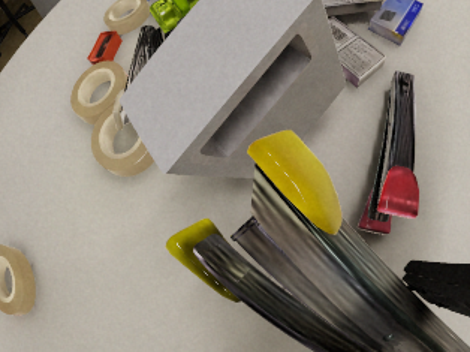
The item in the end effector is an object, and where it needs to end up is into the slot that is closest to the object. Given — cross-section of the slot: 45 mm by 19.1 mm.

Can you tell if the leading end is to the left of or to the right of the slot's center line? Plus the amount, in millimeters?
24.5 mm left
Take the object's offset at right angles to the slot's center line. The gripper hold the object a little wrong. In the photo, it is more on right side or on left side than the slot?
Left side
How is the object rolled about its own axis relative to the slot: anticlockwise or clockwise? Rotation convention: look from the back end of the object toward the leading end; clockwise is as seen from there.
anticlockwise
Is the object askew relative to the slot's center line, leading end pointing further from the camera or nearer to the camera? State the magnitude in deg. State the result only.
8° nearer
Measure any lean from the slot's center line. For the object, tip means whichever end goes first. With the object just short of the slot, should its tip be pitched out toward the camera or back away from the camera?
Back away from the camera
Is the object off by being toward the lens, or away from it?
Toward the lens, 10.3 mm.
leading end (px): (220, 192)
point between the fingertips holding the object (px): (377, 332)
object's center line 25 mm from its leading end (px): (293, 267)
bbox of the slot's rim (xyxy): [195, 31, 312, 158]
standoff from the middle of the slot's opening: 15.6 mm
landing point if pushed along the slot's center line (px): (184, 148)
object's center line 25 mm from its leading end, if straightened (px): (295, 269)
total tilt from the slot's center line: 9°
